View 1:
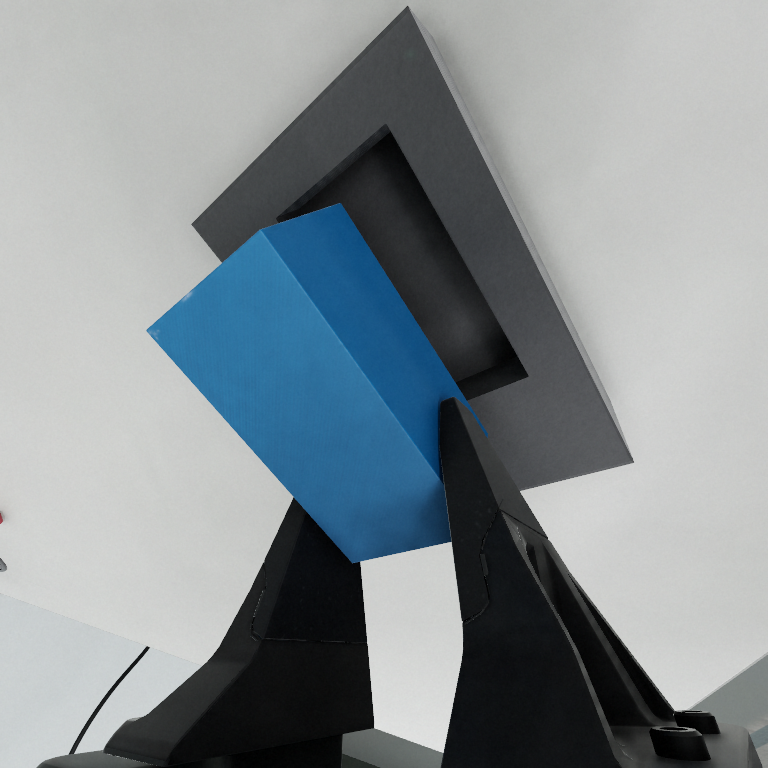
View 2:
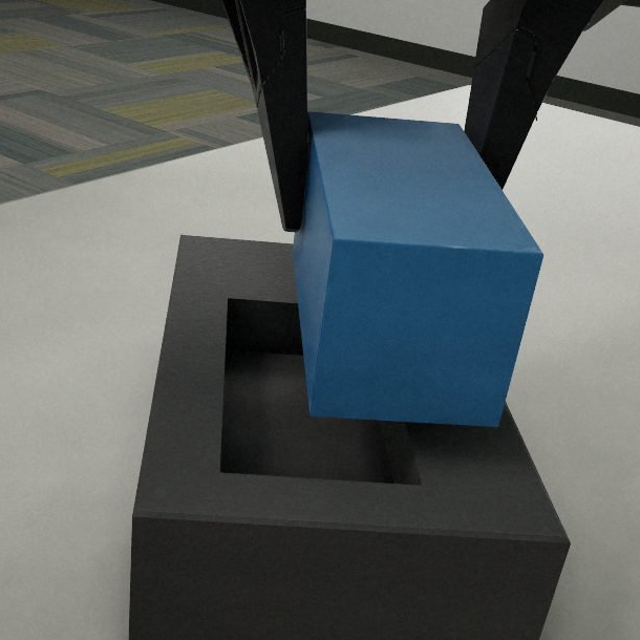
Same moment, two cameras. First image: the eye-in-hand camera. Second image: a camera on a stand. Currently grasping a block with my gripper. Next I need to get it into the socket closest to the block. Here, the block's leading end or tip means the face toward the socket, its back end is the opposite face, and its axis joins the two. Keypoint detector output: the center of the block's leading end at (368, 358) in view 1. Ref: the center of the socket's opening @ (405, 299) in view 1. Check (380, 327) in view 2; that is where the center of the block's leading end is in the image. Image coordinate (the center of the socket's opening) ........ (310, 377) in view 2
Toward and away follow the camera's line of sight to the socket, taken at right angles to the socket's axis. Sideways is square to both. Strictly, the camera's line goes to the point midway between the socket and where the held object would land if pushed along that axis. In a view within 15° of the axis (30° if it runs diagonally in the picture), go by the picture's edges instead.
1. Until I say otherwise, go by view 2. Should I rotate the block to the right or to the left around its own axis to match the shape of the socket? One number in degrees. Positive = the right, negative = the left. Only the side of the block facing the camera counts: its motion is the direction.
0
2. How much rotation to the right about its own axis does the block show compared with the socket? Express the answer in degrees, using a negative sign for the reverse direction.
0
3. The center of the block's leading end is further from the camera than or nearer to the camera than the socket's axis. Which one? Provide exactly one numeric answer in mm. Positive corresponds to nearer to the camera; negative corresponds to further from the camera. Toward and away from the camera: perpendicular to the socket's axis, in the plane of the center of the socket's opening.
-10
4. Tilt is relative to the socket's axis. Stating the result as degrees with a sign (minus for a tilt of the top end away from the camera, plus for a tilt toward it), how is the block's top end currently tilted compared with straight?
+2°
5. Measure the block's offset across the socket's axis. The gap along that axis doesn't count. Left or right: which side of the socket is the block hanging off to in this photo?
right
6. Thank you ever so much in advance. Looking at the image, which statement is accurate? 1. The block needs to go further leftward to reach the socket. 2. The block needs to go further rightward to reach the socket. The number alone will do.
1
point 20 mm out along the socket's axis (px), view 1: (390, 326)
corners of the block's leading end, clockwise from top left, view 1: (244, 280), (340, 202), (488, 433), (388, 468)
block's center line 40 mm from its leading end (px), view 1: (317, 436)
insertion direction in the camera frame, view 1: [0.25, -0.53, 0.81]
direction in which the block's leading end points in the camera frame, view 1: [0.26, -0.50, 0.83]
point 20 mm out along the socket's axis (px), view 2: (320, 303)
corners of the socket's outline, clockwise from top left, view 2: (227, 298), (374, 309), (421, 485), (219, 472)
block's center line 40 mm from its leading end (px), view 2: (407, 171)
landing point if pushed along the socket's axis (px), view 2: (373, 366)
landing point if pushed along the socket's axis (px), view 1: (377, 342)
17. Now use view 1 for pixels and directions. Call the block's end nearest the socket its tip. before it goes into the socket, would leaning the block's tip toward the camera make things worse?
no
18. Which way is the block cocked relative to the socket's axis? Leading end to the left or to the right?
right
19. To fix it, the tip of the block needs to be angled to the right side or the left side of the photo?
It needs to be angled to the left side.
